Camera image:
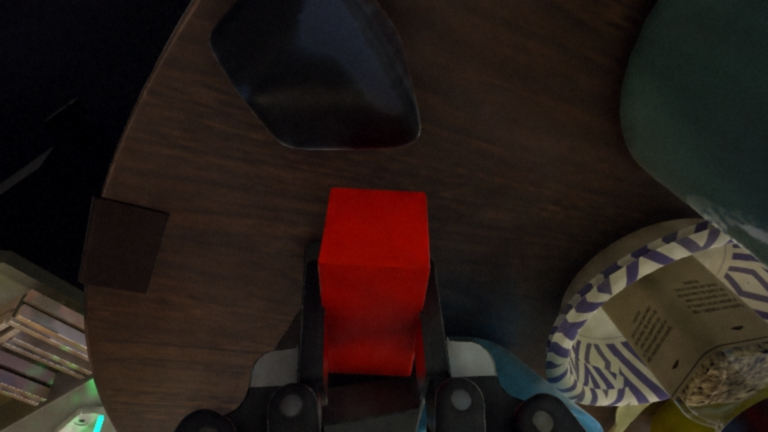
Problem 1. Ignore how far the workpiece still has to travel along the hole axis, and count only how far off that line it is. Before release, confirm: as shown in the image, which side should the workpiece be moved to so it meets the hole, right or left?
Left
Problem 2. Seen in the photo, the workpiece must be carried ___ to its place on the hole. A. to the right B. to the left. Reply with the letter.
B
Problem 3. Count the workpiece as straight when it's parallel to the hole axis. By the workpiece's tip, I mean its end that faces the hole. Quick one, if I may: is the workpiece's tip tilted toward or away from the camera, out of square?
Away
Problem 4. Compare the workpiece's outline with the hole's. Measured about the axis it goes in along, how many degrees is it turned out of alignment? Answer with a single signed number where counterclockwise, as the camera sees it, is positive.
-12 degrees
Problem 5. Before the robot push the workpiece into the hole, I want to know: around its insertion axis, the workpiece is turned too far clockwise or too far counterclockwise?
Too far clockwise
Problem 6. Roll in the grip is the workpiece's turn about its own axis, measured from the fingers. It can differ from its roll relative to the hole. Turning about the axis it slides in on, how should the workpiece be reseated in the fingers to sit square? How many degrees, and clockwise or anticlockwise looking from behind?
5 degrees anticlockwise
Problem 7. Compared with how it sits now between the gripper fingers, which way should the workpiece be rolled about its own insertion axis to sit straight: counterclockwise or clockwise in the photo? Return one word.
counterclockwise
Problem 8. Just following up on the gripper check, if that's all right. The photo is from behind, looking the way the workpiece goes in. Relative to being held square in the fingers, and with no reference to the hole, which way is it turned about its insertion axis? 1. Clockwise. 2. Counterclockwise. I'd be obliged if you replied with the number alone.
1
